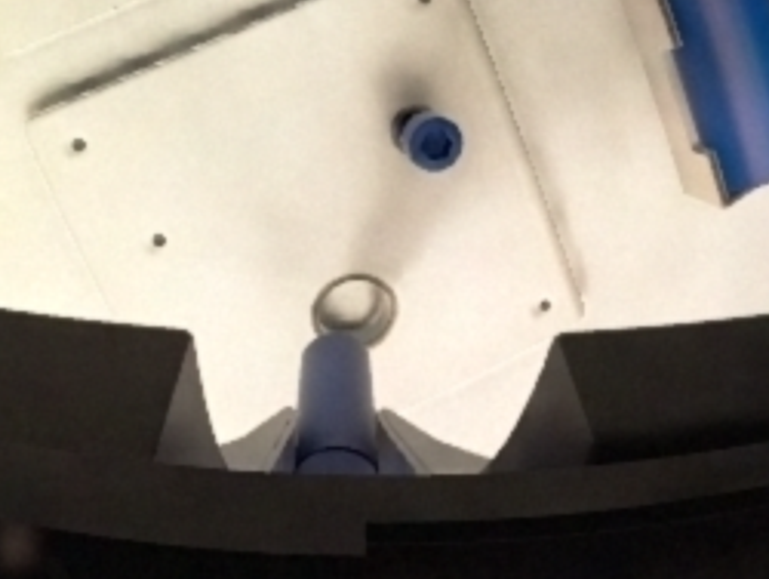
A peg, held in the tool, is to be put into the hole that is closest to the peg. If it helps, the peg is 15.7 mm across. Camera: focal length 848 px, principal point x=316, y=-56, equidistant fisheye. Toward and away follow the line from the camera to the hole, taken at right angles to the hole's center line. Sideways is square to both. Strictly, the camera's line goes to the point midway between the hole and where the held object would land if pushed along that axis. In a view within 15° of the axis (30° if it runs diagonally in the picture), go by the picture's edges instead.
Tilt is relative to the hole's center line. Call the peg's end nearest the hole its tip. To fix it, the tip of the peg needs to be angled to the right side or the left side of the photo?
It needs to be angled to the left side.
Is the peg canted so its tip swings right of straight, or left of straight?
Right
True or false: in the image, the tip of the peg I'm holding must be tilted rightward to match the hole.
False
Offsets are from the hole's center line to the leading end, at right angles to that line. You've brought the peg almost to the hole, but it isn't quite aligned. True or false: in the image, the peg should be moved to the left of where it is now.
False
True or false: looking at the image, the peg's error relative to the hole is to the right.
False
